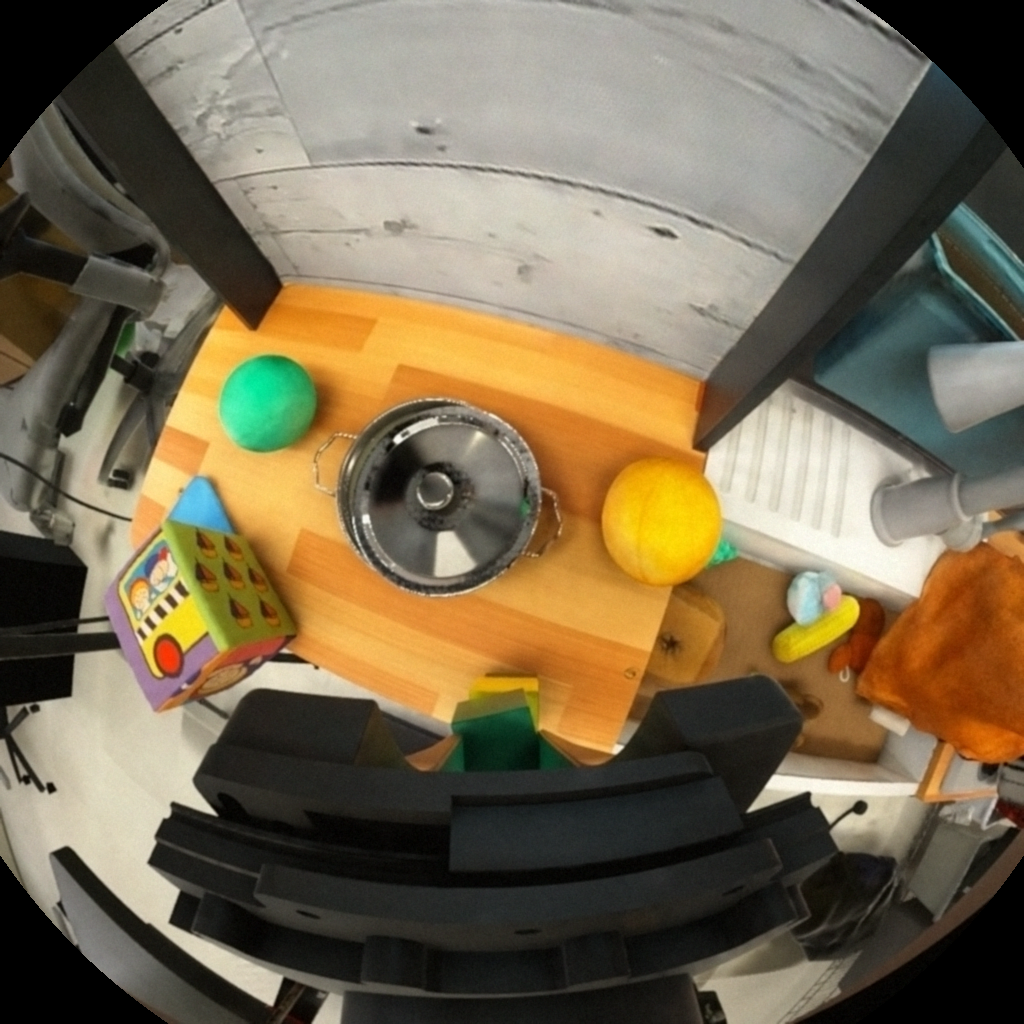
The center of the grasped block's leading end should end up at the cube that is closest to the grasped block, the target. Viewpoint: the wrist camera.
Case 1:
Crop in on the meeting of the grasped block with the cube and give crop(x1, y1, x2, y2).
crop(400, 630, 560, 790)
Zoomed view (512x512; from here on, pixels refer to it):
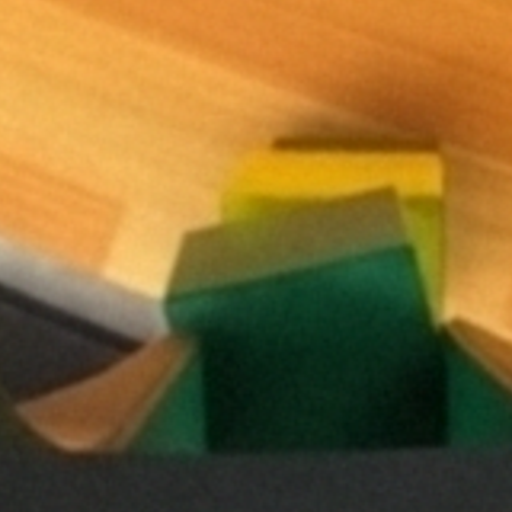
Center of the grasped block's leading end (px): (315, 305)
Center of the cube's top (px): (330, 300)
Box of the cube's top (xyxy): [217, 193, 443, 400]
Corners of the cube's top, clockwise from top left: (217, 193), (443, 196), (441, 400), (221, 394)
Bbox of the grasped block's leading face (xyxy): [180, 181, 446, 421]
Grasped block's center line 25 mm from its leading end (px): (317, 374)
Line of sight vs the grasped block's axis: 19°
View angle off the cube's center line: 19°
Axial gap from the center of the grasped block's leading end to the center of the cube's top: 1.7 mm
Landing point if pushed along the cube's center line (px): (316, 301)
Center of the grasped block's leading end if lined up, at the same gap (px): (329, 304)

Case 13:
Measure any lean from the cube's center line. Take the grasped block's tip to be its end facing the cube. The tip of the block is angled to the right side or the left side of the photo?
It is angled to the left side.

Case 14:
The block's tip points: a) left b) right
a

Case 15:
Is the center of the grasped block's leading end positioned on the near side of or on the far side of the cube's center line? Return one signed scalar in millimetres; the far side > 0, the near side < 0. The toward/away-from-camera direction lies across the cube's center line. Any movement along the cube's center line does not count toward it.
0.7

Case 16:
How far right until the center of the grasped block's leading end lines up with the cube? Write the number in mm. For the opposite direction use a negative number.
1.8

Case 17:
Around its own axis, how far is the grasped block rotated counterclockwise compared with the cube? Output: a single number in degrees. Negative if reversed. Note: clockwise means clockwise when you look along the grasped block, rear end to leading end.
14

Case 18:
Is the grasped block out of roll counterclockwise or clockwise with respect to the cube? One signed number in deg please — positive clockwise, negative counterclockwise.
-14

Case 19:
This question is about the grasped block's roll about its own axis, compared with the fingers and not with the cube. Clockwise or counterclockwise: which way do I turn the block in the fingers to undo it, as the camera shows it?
clockwise

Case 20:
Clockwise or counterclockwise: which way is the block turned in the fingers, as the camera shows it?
counterclockwise
